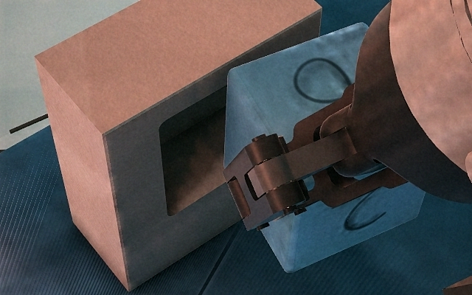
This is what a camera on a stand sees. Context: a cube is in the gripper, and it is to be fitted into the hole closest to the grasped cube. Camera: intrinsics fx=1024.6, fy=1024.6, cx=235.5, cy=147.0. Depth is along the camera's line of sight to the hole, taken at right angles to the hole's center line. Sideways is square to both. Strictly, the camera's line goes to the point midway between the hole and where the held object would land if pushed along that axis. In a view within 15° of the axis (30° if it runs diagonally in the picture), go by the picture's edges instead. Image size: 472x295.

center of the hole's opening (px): [227, 135]
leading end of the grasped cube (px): [290, 94]
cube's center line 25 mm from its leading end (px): [317, 133]
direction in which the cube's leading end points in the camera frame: [-0.46, -0.72, 0.52]
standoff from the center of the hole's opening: 9.4 mm
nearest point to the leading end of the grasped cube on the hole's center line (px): [239, 148]
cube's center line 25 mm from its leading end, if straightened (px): [325, 128]
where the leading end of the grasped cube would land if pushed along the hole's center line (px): [277, 82]
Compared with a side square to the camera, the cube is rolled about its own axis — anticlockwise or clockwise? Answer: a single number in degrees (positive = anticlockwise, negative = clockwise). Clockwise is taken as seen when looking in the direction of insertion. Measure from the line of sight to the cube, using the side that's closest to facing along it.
-25
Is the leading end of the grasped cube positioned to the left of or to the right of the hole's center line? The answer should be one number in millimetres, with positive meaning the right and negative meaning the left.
34.5
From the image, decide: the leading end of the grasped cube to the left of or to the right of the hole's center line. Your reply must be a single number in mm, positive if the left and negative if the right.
-34.5
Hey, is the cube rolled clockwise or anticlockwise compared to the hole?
clockwise
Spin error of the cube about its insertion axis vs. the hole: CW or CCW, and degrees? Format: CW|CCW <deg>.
CW 2
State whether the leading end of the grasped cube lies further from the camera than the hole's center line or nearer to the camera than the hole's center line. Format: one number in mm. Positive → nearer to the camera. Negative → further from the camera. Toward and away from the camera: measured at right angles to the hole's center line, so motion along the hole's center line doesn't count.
1.7
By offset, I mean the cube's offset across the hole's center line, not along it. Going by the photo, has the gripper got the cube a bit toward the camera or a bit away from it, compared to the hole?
A bit toward the camera, 1.7 mm.
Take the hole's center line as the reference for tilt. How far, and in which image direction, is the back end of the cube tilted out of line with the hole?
10° to the left
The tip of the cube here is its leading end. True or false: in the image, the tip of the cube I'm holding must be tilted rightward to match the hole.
False
